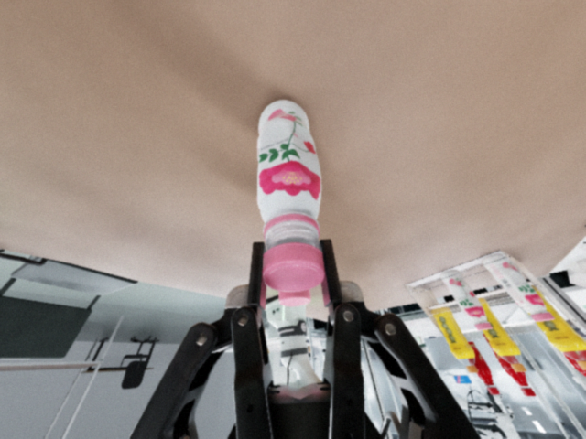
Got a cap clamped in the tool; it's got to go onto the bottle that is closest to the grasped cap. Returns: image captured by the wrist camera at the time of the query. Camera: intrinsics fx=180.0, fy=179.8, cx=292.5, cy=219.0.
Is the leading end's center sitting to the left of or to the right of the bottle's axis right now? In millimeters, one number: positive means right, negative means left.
-0.5

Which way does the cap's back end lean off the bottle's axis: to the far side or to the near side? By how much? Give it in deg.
Near side, 5.6°

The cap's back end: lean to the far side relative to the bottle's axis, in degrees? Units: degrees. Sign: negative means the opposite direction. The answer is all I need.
-5.6
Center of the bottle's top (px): x=292, y=250
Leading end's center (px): x=292, y=261
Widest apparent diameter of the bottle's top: 51 px
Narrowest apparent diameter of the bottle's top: 26 px
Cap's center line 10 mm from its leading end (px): x=293, y=276
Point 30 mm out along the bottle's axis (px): x=296, y=295
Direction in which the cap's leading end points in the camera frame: [-0.04, -0.70, 0.71]
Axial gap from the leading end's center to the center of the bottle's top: 8.9 mm
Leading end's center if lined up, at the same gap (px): x=293, y=262
